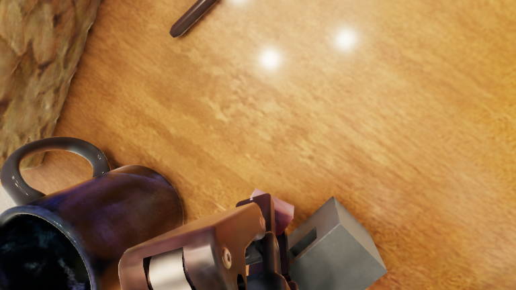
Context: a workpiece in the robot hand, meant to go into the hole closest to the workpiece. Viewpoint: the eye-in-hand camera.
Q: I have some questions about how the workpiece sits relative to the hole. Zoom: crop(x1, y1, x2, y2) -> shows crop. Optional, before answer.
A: crop(230, 180, 340, 290)
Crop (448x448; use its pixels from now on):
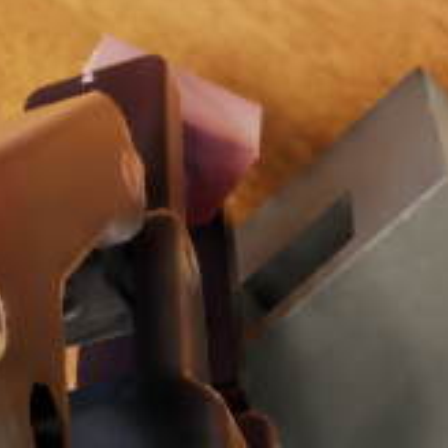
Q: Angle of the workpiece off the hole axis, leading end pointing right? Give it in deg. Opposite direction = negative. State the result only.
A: 13
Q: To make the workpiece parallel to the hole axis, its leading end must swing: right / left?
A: Left
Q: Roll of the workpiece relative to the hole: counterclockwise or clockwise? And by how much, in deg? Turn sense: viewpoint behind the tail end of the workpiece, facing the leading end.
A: 2° clockwise
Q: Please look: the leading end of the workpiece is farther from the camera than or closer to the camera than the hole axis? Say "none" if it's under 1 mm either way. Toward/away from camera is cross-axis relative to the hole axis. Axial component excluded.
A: Farther
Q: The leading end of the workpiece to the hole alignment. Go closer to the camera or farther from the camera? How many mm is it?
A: 3.4 mm closer
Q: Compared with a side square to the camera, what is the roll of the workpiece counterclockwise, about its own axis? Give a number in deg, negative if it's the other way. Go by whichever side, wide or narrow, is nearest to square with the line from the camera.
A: -23
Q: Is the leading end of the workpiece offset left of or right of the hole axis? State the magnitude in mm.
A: 0.2 mm left
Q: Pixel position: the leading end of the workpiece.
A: (218, 188)
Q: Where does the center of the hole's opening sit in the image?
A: (293, 263)
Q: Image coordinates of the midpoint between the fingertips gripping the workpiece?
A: (131, 155)
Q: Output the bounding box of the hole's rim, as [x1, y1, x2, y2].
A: [230, 186, 354, 346]
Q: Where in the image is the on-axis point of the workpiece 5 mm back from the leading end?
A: (190, 170)
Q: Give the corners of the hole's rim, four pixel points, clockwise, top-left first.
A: (240, 284), (352, 186), (354, 238), (230, 346)
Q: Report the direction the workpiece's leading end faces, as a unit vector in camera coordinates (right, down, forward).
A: [0.84, 0.54, -0.02]
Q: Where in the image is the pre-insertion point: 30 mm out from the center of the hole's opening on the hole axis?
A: (151, 117)
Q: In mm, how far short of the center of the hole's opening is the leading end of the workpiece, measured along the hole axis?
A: 14.9 mm
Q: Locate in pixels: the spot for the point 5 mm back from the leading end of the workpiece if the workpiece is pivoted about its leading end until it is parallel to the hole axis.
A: (194, 164)
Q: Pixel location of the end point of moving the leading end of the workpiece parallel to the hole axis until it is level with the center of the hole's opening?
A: (288, 259)
